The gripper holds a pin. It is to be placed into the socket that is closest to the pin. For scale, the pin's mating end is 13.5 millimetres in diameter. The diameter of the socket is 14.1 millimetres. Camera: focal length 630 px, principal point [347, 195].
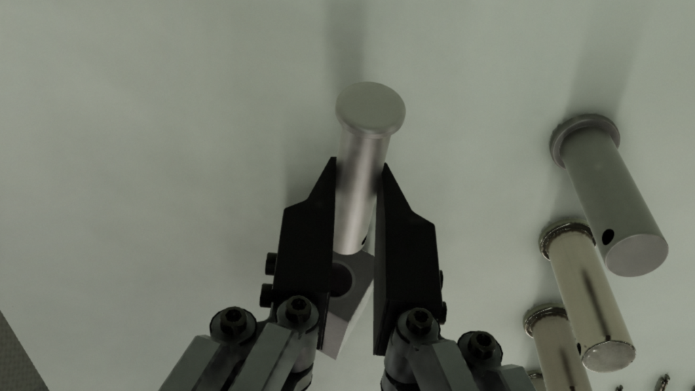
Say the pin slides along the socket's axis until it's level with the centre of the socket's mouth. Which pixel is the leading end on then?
[335, 278]
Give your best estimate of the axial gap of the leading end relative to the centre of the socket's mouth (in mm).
35
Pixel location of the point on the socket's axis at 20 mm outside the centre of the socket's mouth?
[339, 258]
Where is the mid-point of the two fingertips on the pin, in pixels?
[357, 166]
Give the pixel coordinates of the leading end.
[345, 238]
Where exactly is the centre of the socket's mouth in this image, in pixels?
[334, 279]
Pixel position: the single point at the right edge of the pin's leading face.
[365, 242]
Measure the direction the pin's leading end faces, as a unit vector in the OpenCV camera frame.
[-0.11, 0.59, 0.80]
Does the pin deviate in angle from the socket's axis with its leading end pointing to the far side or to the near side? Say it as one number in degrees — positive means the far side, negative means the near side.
-6
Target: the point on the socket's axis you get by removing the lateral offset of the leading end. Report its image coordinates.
[343, 239]
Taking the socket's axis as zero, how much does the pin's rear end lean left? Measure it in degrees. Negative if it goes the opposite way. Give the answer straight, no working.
2
